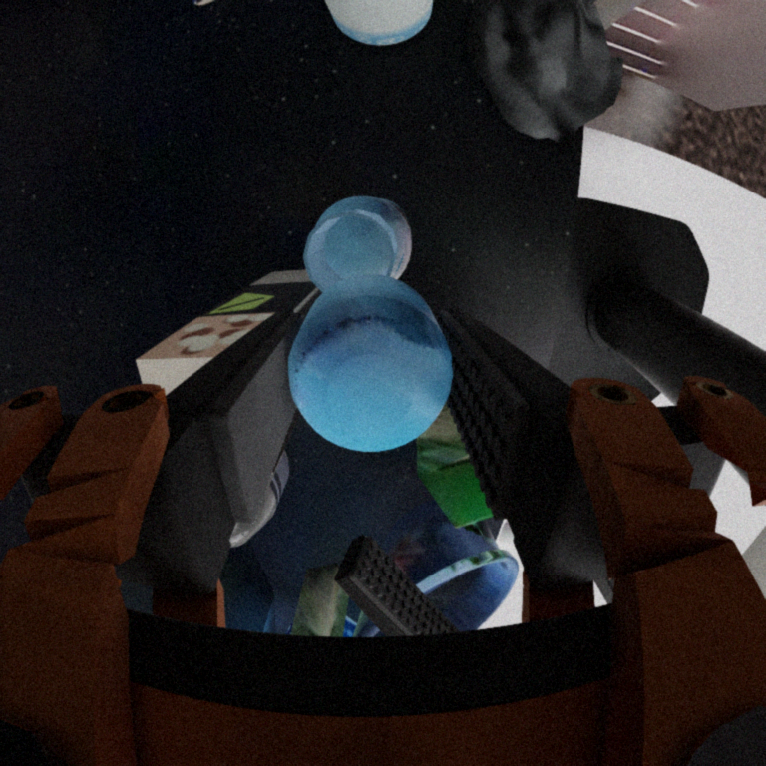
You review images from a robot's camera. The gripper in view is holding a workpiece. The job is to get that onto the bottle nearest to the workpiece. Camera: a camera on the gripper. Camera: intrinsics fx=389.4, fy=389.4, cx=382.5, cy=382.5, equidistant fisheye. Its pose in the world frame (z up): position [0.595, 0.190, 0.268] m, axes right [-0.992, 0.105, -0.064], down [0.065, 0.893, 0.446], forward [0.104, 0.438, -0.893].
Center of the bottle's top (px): (348, 257)
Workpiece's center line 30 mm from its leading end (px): (370, 389)
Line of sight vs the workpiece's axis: 20°
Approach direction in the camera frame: [0.06, -0.45, 0.89]
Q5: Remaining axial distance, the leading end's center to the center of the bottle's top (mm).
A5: Hard to tell when looking along the axis: roughly 28 to 43 mm. A look from the side would settle it.
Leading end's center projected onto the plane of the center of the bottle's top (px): (378, 310)
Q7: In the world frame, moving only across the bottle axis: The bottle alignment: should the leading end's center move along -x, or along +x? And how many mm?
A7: +x, 8.5 mm
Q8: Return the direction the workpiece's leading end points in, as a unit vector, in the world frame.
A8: [0.10, -0.01, -1.00]
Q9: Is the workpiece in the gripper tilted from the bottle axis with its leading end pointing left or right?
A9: Left
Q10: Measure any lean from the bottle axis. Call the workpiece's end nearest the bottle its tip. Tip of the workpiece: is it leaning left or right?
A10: Left.
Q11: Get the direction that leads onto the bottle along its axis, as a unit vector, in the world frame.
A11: [0.00, 0.00, -1.00]
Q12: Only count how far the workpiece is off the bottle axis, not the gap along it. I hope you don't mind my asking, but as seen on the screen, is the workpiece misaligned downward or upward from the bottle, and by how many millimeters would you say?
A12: Downward, 19.3 mm
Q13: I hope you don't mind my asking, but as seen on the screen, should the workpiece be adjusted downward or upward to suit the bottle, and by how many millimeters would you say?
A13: Upward, 19.3 mm
